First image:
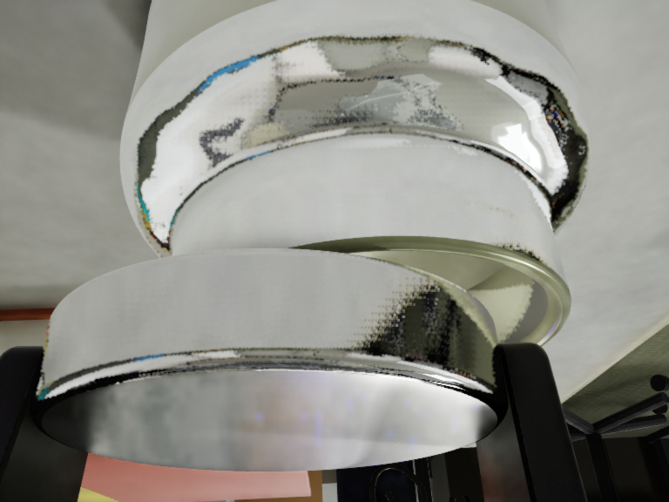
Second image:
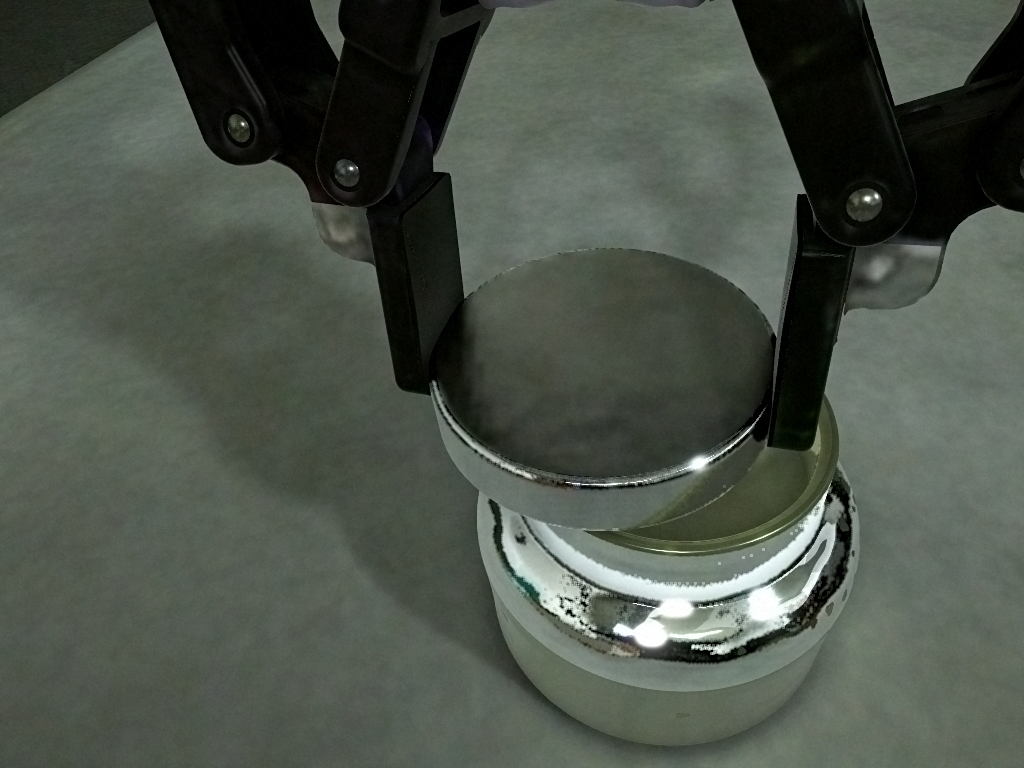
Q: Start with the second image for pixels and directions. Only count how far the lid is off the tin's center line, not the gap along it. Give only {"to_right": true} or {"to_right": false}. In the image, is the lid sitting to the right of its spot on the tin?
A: {"to_right": false}
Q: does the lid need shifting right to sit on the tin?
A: yes
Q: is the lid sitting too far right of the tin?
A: no
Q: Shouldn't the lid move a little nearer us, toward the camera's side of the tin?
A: Yes
